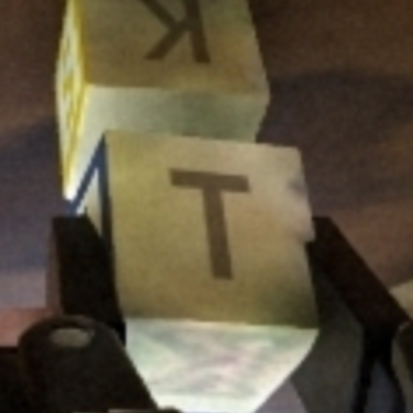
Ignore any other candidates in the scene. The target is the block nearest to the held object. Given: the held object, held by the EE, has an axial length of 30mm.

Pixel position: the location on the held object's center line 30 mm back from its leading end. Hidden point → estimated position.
(190, 368)
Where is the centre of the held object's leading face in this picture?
(171, 191)
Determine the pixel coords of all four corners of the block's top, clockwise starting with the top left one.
(85, 84), (274, 93), (229, 212), (62, 205)
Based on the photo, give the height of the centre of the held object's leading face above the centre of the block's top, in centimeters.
1.0 cm
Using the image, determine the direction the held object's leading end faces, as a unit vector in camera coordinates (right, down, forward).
[-0.01, -0.84, 0.54]
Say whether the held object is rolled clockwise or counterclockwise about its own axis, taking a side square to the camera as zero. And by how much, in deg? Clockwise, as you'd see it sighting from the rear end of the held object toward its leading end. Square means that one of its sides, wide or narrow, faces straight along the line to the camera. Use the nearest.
Clockwise, 21 degrees
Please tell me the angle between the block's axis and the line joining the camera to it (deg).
49 degrees
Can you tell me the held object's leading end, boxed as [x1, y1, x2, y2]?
[55, 123, 301, 249]
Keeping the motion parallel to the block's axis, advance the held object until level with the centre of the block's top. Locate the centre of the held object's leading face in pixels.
(165, 142)
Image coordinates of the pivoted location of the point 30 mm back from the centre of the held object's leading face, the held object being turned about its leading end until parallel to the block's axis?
(193, 358)
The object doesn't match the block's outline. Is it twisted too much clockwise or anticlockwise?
clockwise
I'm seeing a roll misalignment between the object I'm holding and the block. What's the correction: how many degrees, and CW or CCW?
6° CCW
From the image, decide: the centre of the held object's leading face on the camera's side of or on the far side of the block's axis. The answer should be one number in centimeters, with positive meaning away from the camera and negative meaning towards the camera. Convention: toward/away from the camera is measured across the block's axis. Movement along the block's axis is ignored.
-0.2
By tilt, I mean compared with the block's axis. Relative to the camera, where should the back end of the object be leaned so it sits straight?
Toward the camera
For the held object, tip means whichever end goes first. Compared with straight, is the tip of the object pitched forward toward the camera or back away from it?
The tip is pitched forward toward the camera.
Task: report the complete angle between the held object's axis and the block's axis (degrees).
6 degrees
